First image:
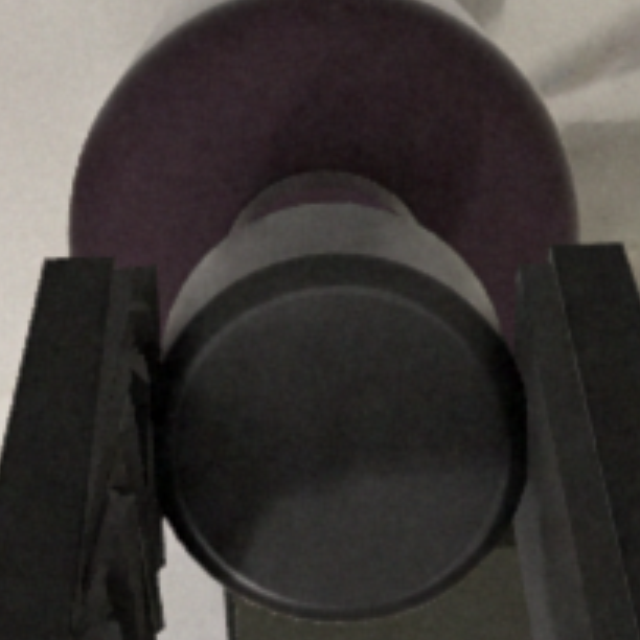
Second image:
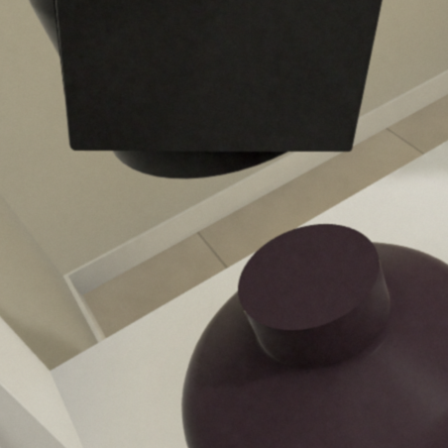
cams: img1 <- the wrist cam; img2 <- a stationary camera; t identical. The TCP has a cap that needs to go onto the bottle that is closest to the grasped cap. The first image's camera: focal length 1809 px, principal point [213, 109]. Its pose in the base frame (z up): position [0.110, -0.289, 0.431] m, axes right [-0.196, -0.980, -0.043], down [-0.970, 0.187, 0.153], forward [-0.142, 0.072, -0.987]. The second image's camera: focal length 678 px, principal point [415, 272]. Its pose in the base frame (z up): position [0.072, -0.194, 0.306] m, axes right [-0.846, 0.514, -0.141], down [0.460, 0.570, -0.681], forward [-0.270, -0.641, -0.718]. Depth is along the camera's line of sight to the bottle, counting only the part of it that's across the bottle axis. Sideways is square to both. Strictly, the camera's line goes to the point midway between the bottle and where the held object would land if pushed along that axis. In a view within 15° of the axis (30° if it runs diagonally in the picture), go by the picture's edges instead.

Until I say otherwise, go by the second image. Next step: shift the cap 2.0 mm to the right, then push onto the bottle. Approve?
Yes. It's already straight, so go ahead.
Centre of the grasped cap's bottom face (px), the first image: [331, 369]
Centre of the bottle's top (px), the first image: [327, 295]
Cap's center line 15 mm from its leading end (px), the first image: [336, 418]
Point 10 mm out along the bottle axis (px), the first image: [328, 318]
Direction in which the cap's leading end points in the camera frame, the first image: [0.04, -0.16, 0.99]
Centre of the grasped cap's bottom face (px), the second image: [230, 104]
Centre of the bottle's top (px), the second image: [308, 273]
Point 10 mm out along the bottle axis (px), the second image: [293, 232]
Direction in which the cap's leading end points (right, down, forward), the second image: [0.14, 0.69, 0.72]
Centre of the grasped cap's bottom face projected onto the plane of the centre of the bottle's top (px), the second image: [298, 277]
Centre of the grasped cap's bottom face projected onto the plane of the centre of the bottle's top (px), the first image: [325, 279]
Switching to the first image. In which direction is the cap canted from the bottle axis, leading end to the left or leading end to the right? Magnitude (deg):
0 degrees
